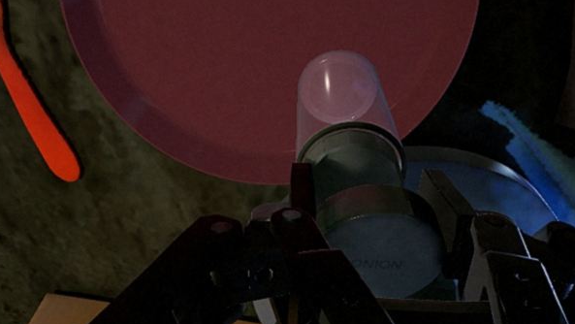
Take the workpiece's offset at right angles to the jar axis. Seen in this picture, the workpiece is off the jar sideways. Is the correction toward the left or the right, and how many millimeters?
Toward the left, 3 mm
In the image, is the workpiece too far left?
No
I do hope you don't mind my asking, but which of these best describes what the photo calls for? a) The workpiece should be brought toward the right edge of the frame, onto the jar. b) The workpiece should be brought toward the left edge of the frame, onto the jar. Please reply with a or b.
b
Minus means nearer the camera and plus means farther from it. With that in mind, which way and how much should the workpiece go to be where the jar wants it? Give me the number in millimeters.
-3 mm
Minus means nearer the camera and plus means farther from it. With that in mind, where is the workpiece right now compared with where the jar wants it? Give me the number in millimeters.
+3 mm
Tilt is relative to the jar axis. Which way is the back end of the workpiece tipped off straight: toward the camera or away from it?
The back end is tipped away from the camera.
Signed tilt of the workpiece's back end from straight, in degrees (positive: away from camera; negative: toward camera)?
+5°
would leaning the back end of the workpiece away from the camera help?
no
